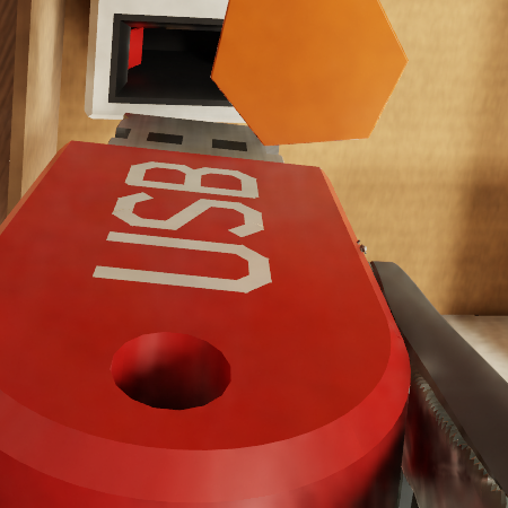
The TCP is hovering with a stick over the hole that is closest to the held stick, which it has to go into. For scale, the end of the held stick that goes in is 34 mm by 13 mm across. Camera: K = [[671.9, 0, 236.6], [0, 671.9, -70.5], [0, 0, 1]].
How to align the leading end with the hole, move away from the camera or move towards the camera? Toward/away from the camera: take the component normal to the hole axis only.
Towards
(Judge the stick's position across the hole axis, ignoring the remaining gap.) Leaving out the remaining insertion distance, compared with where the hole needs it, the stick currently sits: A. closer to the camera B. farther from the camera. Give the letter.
B
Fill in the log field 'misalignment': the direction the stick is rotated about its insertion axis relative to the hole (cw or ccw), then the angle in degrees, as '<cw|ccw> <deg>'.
cw 2
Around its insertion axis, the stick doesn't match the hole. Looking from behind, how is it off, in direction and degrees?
Clockwise by 2°
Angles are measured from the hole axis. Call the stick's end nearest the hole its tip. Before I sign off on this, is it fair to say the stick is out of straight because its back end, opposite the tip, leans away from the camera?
No
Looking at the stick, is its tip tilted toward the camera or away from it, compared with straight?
away
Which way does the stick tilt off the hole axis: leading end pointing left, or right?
Right
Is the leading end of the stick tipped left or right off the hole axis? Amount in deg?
Right, 4°
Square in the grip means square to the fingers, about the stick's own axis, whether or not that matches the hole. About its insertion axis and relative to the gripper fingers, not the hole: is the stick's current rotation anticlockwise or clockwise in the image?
clockwise
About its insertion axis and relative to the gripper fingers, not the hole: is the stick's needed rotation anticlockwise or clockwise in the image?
anticlockwise
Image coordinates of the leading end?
(196, 146)
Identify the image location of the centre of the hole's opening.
(202, 62)
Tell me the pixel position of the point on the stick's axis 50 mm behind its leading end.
(185, 245)
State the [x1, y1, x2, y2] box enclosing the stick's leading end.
[120, 111, 272, 182]
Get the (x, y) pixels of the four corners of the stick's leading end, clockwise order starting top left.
(126, 111), (272, 127), (266, 182), (120, 166)
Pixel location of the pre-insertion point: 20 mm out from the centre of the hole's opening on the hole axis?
(209, 97)
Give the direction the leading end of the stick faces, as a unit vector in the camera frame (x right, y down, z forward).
[-0.03, 0.02, 1.00]
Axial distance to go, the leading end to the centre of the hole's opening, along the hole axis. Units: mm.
9.6 mm
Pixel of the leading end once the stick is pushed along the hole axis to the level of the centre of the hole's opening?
(194, 127)
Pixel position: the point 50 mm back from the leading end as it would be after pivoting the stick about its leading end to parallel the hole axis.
(219, 304)
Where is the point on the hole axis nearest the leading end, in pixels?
(205, 78)
